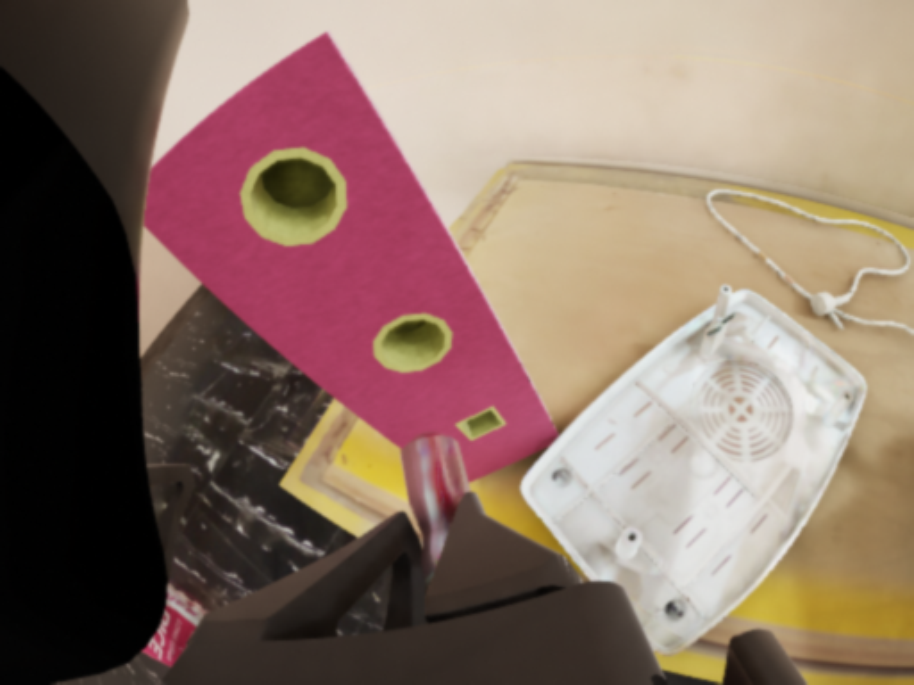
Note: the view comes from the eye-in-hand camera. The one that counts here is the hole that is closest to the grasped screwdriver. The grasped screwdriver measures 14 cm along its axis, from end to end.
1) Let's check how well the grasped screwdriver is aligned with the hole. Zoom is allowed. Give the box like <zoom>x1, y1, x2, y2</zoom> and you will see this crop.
<zoom>260, 300, 580, 620</zoom>
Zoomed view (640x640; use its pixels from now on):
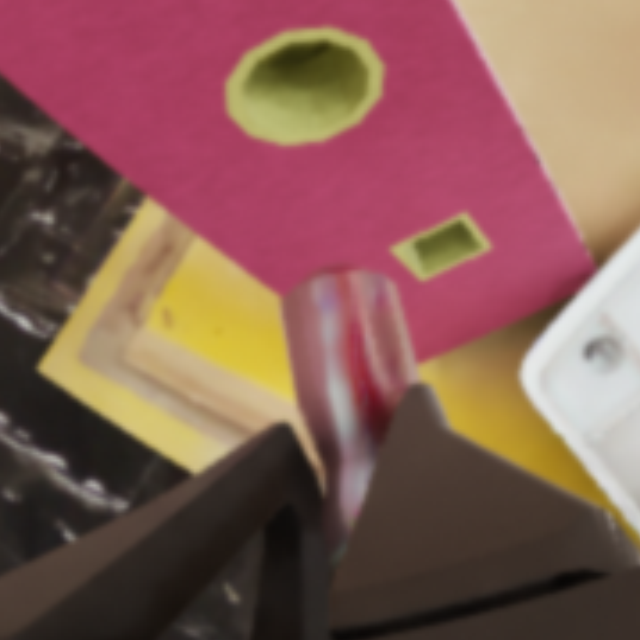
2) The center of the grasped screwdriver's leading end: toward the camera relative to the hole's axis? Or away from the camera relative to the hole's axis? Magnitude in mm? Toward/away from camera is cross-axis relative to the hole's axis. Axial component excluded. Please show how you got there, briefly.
Leading end at [333, 279], hole at [305, 89]
Gap along the axis ≈ 37.6 mm
Pushed straight in, it lands at [295, 127]
Its miss has a component of 34.1 px away from the camera
Scale that way ≈ 3.41 px/mm
Offset = 34.1 / 3.41 = 10.0 mm
=> Away, 10.0 mm
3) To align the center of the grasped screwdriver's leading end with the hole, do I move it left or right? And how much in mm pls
Right, 3.9 mm
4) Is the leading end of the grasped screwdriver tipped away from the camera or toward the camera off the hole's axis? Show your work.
Leading end at [333, 279]
20 mm back along its center line: [355, 383]
If it were straight, that would be at [359, 378]
The difference has a component of 4.2 px away from the camera
At about 2.44 px/mm, that's 4.2 / 2.44 = 1.7 mm
Its tail end leans asin(1.7 / 20) = 5° that way, so its leading end points toward the camera
=> Toward
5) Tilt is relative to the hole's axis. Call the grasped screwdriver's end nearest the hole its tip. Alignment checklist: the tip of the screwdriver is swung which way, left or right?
right
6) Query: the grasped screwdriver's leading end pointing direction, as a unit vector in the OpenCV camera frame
[-0.22, -0.75, 0.62]
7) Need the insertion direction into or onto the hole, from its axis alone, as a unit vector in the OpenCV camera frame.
[-0.25, -0.69, 0.68]
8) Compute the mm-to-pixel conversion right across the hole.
5.1
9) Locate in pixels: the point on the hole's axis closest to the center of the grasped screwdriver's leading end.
[347, 244]
